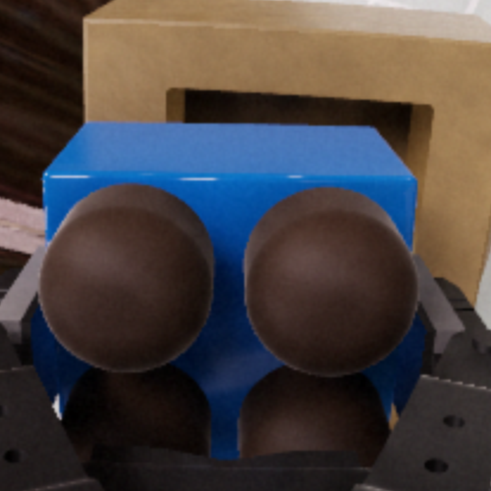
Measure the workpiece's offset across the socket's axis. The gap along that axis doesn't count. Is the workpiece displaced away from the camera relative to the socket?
Yes
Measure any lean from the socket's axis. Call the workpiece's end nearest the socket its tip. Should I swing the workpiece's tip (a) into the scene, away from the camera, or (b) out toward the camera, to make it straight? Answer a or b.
b
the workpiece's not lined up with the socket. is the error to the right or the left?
to the left
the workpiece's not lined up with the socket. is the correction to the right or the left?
to the right
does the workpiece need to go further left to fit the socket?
no
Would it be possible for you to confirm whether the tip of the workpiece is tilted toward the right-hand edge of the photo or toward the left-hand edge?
It is tilted toward the left-hand edge.
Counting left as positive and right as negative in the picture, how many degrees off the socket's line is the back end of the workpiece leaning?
-5°
